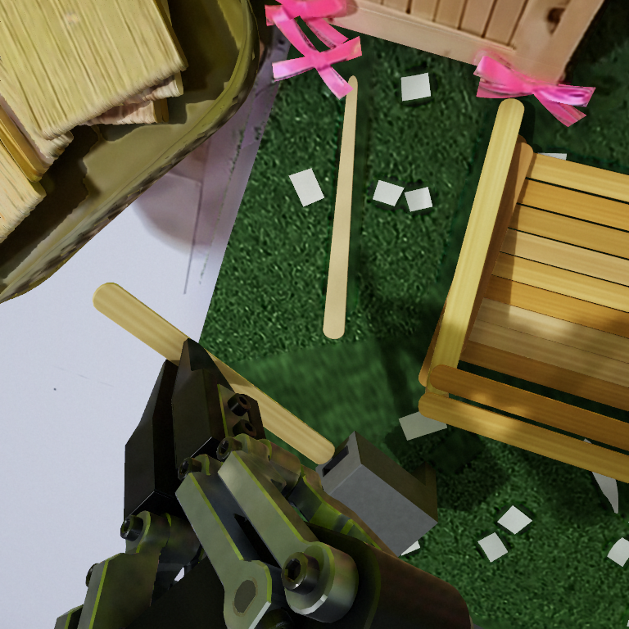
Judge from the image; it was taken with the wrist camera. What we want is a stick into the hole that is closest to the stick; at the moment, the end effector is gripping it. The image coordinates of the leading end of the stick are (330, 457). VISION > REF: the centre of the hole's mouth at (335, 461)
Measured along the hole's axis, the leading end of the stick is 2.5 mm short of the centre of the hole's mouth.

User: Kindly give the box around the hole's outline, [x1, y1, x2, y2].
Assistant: [323, 446, 347, 475]

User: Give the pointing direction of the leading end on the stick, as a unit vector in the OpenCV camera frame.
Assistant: [0.63, 0.57, 0.53]

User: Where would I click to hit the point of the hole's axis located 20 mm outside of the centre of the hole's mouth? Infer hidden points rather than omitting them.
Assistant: (296, 431)

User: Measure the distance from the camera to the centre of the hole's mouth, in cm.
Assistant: 24.7 cm

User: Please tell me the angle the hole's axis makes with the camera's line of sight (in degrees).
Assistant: 64

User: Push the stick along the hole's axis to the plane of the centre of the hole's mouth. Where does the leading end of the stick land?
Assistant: (334, 461)

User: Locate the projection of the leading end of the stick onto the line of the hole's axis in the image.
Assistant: (330, 457)

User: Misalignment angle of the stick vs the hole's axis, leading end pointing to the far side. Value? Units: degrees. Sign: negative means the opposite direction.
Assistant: +16

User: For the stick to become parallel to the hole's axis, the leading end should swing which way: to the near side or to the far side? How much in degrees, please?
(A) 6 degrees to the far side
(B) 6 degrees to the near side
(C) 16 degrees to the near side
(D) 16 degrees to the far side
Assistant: C

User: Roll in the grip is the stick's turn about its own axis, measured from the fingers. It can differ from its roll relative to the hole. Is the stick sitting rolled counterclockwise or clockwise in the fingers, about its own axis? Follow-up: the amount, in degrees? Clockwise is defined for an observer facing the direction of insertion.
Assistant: 14 degrees counterclockwise

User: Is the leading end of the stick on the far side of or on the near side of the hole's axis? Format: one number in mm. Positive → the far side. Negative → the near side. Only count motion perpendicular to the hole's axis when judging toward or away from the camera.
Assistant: 0

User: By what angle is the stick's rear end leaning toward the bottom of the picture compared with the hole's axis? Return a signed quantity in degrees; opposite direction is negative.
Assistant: +1

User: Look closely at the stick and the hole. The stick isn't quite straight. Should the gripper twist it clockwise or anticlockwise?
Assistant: clockwise
